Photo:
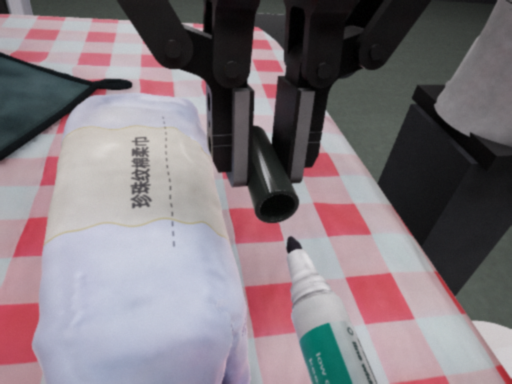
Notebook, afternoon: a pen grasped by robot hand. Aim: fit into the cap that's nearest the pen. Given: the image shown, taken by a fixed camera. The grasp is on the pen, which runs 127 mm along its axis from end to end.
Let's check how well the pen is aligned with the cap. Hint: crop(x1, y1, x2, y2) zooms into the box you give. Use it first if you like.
crop(200, 160, 350, 310)
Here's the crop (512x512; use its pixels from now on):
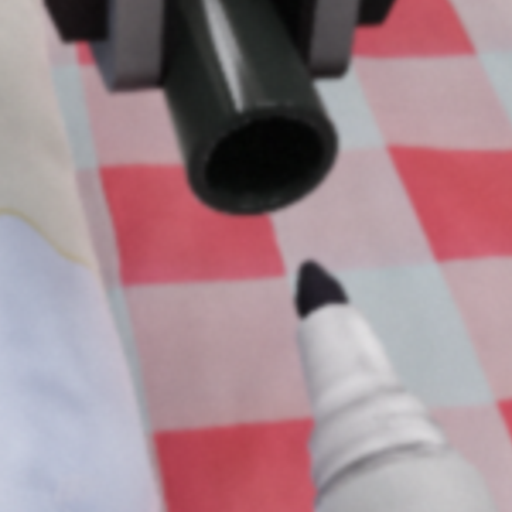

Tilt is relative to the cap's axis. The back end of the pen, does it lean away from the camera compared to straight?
Yes

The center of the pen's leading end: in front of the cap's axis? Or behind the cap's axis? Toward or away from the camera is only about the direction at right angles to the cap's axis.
behind

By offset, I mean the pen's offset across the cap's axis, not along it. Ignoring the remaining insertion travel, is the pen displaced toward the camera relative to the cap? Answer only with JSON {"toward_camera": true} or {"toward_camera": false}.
{"toward_camera": false}

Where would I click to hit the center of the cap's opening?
(264, 162)

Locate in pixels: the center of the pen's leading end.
(307, 264)

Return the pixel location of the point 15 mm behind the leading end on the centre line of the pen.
(354, 390)

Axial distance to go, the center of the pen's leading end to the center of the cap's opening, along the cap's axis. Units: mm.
11.0 mm

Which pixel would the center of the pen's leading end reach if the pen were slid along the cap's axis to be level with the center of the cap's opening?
(277, 186)
